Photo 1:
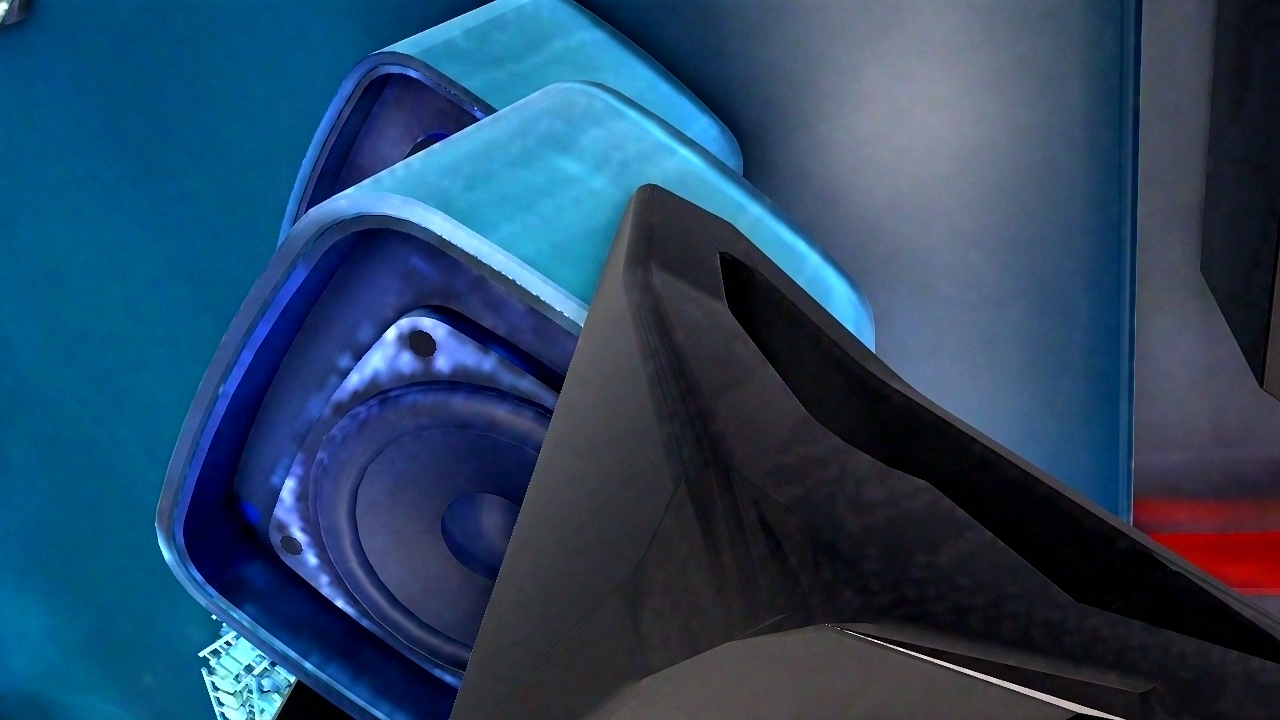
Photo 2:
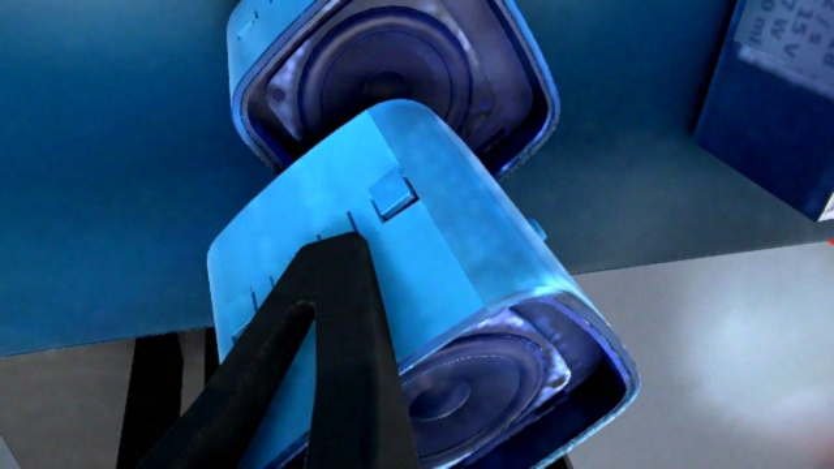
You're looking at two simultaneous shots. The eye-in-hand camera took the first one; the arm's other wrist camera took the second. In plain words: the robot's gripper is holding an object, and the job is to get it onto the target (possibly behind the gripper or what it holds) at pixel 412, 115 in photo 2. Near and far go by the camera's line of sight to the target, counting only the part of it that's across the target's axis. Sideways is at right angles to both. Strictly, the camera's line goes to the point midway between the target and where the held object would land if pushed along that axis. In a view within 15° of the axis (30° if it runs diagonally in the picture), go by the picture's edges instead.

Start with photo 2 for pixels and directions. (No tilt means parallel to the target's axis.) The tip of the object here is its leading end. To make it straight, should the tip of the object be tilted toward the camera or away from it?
The tip should be tilted 7° away from the camera.
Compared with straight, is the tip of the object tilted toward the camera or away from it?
The tip is tilted 7° toward the camera.
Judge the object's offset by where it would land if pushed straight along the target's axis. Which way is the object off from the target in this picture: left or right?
left
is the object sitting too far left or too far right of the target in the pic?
too far left
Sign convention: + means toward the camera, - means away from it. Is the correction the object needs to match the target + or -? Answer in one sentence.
The correction is +.
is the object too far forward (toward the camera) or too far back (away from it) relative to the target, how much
too far back, 26.6 mm
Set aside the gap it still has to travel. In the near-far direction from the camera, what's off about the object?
It's too far from the camera.
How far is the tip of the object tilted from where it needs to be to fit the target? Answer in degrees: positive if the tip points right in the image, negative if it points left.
-2°
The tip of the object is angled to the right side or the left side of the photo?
It is angled to the left side.
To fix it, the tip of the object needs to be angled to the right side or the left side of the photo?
It needs to be angled to the right side.
